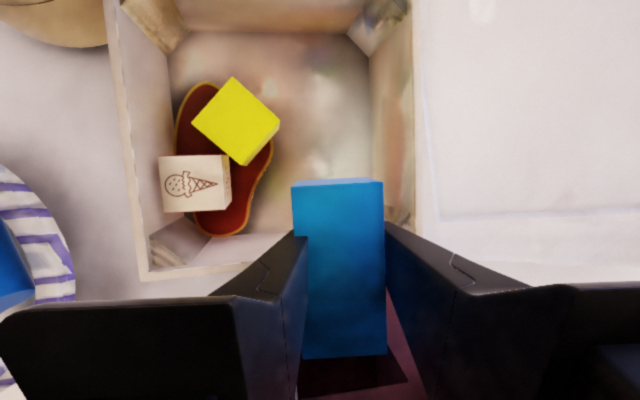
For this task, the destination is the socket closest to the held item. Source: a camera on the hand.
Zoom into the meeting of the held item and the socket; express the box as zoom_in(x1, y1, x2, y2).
zoom_in(160, 80, 480, 400)
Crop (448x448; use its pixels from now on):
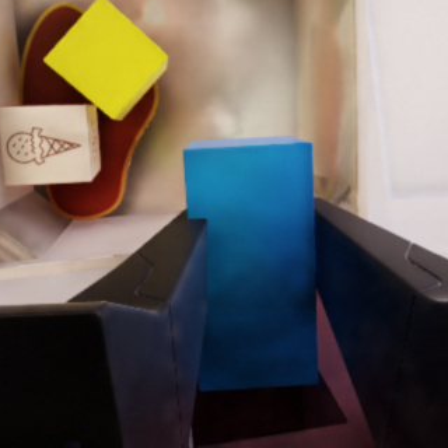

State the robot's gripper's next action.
Turn the held item 6° anticlockwise, as seen from its rear end. Shift the held item 11.4 mm nearer to the camera. Then guide it straight in.

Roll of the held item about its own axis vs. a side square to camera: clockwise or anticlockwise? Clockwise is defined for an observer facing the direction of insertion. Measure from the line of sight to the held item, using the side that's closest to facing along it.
Anticlockwise
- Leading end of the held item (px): [253, 353]
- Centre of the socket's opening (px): [254, 382]
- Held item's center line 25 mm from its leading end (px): [249, 267]
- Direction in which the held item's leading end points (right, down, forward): [0.05, 0.99, 0.13]

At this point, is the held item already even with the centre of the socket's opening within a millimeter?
Yes
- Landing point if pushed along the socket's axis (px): [253, 355]
